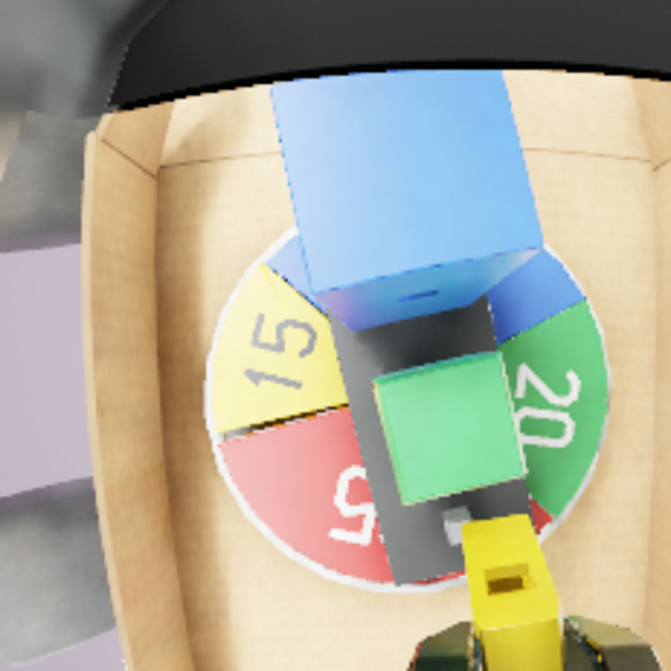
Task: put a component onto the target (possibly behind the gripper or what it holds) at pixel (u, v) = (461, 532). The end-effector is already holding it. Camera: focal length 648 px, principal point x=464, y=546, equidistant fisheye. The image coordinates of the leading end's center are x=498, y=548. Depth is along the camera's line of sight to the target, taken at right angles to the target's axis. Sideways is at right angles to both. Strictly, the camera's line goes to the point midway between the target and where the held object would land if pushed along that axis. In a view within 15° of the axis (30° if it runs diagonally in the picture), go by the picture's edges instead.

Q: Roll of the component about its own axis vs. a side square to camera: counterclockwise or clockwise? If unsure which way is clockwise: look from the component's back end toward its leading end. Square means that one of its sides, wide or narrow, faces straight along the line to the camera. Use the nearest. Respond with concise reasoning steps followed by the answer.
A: Across its leading end, its midline runs from x=465, y=553 to x=531, y=543
Square to the camera, that would run from x=465, y=556 to x=530, y=540
So it's rolled about 5° clockwise
Answer: clockwise

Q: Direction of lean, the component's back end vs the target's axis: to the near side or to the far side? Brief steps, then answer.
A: Leading end at x=498, y=548
30 mm back along its center line: x=516, y=626
If it were straight, that would be at x=527, y=598
The difference has a component of 21.5 px to the far side
At about 5.44 px/mm, that's 21.5 / 5.44 = 4.0 mm
Its back end leans asin(4.0 / 30) = 8° that way, so its leading end points to the near side
Answer: far side

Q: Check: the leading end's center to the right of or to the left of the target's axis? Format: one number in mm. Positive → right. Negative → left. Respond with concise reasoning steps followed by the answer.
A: Leading end at x=498, y=548, target at x=461, y=532
Gap along the axis ≈ 22.8 mm
Pushed straight on, it lands at x=483, y=522
Its miss has a component of 23.5 px right
Scale that way ≈ 4.12 px/mm
Offset = 23.5 / 4.12 = 5.7 mm
Answer: +5.7

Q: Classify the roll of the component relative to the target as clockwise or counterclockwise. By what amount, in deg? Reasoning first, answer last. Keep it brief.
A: Across its leading end, its midline runs from x=465, y=553 to x=531, y=543
Matched to the target, that would run from x=465, y=555 to x=531, y=541
So it's rolled about 3° clockwise
Answer: clockwise, 3°

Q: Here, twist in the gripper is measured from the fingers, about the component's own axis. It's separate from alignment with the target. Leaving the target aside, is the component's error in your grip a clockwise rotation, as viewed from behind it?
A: No

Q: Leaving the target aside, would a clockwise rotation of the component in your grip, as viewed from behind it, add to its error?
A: No

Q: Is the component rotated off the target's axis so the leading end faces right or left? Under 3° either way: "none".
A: right
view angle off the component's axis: 27°
